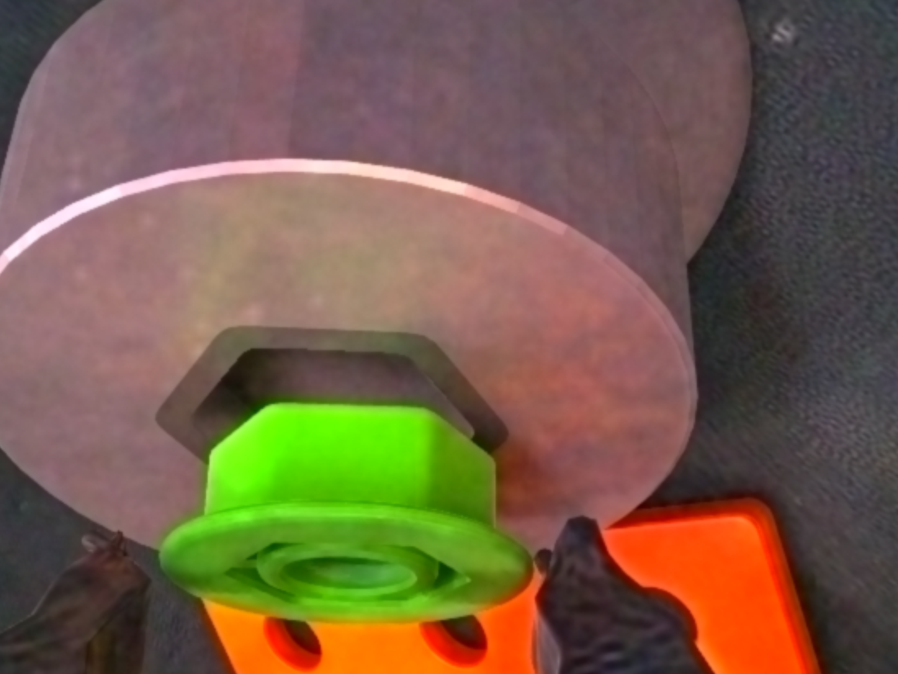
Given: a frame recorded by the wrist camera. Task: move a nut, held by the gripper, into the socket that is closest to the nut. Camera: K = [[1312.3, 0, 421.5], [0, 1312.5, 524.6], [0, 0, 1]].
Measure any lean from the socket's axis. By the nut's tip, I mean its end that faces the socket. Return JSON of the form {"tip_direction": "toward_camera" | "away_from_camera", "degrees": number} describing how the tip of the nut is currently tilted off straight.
{"tip_direction": "toward_camera", "degrees": 10}

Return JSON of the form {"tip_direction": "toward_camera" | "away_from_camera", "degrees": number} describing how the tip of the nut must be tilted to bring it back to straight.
{"tip_direction": "away_from_camera", "degrees": 10}

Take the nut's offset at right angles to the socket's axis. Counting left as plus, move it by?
2 mm

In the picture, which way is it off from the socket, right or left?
right

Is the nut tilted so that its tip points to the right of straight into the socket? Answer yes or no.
no

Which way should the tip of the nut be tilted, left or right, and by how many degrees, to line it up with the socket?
Right, 2 degrees

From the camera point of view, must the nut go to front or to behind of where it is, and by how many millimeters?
To behind, 2 mm

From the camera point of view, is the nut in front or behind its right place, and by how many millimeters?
In front, 2 mm

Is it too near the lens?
Yes
